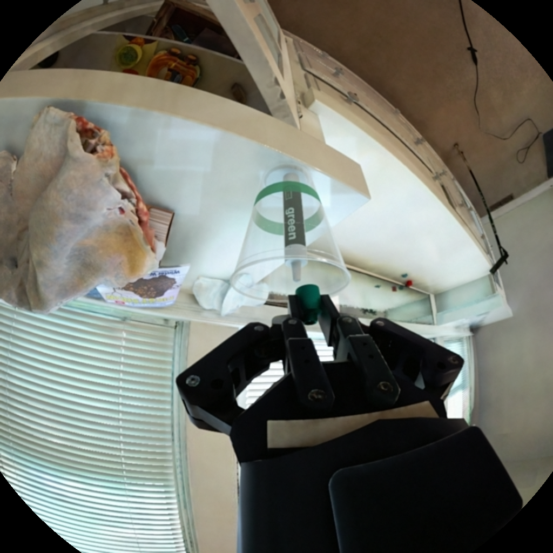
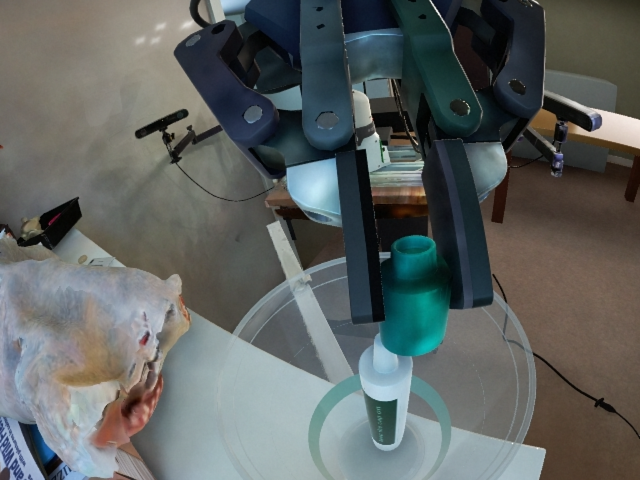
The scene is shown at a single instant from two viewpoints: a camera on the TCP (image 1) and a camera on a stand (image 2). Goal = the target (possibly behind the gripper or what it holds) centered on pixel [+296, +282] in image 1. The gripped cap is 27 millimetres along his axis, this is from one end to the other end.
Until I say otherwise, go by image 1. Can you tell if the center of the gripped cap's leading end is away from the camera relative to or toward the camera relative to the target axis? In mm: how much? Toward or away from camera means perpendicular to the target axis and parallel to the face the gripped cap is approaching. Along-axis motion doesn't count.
away, 4 mm

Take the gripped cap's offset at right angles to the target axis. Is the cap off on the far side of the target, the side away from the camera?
Yes

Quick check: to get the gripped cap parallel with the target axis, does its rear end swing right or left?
left

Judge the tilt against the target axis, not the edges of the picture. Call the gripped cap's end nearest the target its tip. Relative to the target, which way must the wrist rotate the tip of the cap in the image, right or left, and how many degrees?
Right, 2 degrees

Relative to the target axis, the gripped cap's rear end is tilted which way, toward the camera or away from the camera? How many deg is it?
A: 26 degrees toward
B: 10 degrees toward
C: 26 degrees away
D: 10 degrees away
B

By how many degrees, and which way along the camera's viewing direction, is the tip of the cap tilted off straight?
10° away from the camera

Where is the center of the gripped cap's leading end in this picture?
[307, 289]

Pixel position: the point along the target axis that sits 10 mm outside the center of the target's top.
[297, 294]

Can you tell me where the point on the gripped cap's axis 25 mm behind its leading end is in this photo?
[310, 320]

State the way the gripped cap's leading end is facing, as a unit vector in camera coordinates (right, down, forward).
[-0.02, -0.84, 0.55]

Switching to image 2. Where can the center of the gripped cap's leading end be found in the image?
[412, 333]

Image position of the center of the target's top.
[384, 336]

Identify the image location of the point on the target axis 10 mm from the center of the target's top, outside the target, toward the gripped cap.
[382, 315]

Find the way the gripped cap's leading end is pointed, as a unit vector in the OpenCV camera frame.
[0.17, 0.89, 0.42]

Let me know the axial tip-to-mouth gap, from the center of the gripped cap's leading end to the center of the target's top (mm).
5 mm

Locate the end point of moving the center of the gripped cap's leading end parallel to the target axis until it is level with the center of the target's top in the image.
[412, 343]

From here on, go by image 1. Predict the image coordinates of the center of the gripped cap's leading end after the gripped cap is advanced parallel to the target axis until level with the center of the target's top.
[306, 283]
